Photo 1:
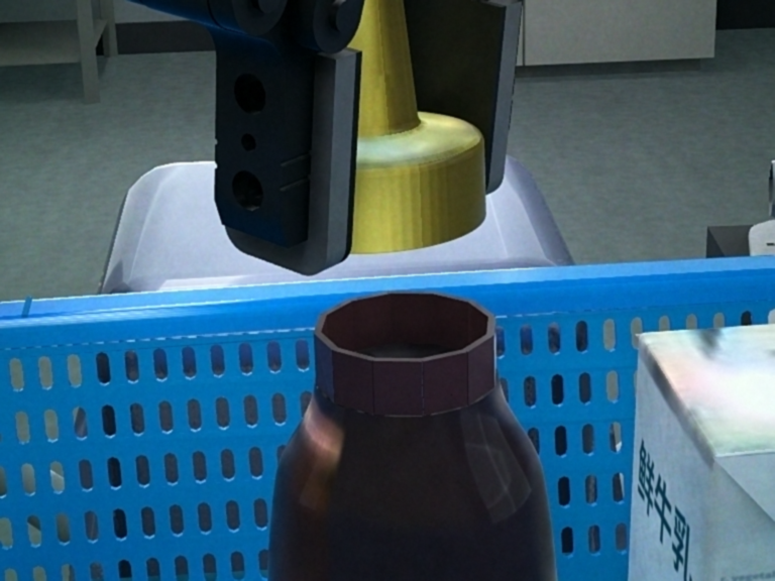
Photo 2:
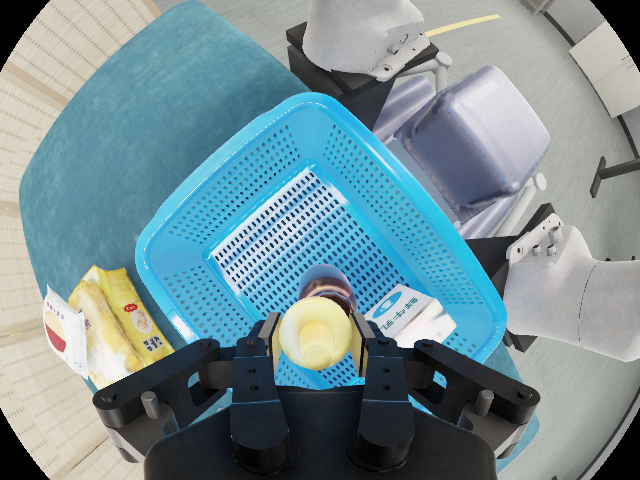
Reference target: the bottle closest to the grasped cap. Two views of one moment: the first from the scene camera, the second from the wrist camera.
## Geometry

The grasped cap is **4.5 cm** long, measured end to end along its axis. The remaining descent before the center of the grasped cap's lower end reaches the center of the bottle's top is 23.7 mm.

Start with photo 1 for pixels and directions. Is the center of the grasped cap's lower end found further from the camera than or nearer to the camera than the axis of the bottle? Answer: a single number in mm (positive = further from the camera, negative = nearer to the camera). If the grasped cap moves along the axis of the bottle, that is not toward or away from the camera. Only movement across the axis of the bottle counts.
-8.0
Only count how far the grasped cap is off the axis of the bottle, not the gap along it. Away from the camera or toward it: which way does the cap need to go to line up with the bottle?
away
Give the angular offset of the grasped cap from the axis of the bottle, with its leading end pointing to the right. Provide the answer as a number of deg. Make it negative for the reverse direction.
1
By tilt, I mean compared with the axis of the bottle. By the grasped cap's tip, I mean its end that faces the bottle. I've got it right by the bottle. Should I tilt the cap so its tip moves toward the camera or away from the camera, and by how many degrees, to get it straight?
Tip away from the camera, 2°
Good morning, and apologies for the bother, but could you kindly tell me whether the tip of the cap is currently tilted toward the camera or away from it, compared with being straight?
Toward
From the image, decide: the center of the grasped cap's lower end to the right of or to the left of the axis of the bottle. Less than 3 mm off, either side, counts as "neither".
Left
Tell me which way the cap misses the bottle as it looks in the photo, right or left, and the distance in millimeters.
Left, 5.4 millimeters
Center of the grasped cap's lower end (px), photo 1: (372, 219)
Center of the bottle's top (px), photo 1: (405, 324)
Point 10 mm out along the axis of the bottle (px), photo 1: (404, 274)
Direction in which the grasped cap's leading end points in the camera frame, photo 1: [0.05, 0.94, 0.33]
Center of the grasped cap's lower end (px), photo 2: (315, 329)
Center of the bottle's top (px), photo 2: (329, 318)
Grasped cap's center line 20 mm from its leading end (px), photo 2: (316, 340)
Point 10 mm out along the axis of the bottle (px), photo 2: (330, 322)
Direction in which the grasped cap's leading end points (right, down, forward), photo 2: [-0.04, 0.08, 1.00]
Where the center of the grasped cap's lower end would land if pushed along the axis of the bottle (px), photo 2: (315, 318)
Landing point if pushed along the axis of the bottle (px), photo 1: (376, 342)
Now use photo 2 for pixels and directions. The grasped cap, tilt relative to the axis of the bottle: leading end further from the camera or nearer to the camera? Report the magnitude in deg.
2° further
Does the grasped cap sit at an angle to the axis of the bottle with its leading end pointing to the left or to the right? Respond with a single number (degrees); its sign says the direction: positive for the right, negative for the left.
-1
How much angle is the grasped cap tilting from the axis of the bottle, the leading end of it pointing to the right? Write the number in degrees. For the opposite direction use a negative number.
-1
